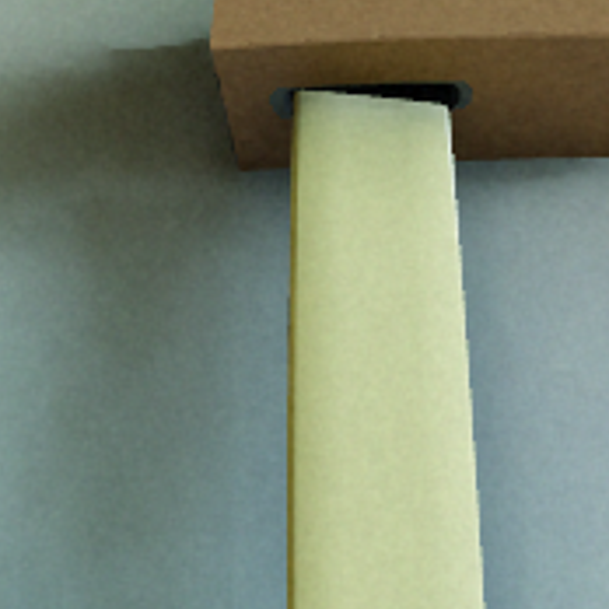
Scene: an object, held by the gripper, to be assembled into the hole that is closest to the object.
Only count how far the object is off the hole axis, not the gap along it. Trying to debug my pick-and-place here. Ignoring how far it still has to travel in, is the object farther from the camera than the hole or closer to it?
Closer
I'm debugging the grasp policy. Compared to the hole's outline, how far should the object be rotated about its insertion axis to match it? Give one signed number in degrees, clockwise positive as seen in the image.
-12°
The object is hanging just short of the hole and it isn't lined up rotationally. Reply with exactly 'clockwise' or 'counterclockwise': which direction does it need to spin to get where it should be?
counterclockwise
